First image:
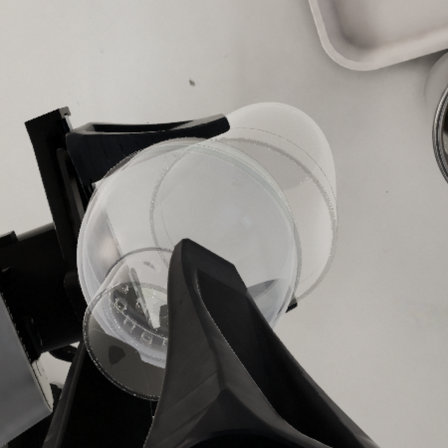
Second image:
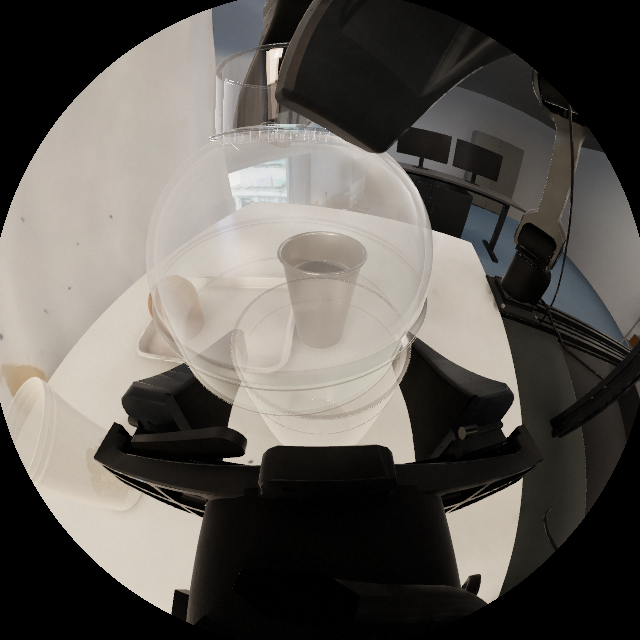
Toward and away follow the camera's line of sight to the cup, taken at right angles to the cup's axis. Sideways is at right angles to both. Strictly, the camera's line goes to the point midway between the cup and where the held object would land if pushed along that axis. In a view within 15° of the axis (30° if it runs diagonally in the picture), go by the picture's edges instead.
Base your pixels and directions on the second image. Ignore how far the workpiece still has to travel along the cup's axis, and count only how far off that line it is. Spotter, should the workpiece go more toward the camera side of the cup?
No
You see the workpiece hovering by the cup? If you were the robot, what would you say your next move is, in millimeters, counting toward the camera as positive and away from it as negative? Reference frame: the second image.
-9.5 mm
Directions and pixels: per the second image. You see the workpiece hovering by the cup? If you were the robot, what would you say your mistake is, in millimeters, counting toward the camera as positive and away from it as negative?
+9.5 mm
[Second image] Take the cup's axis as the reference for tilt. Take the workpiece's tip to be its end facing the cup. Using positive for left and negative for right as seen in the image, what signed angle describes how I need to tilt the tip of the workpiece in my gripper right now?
-4°
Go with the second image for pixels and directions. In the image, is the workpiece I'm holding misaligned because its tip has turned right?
No
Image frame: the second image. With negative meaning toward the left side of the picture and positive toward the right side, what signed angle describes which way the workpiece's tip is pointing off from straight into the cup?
-4°
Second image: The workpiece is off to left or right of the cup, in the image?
Left
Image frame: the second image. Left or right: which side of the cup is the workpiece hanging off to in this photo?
left
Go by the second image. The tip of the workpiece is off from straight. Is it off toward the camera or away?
toward
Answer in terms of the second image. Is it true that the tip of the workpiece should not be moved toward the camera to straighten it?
Yes
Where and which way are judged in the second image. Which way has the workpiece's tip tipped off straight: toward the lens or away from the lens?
Toward the lens, by 3°.
